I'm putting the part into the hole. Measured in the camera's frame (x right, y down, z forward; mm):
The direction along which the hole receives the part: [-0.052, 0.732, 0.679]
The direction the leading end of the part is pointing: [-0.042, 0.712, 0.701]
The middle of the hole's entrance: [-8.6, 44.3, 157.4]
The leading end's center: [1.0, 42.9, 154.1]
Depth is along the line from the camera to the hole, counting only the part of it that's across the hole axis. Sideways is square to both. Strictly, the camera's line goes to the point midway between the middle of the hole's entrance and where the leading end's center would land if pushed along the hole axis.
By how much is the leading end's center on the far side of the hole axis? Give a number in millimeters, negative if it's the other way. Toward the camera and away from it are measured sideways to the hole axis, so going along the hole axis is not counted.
-1.0
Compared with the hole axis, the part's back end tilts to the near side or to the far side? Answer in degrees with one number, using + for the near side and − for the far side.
2
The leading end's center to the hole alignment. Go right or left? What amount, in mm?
9.5 mm left
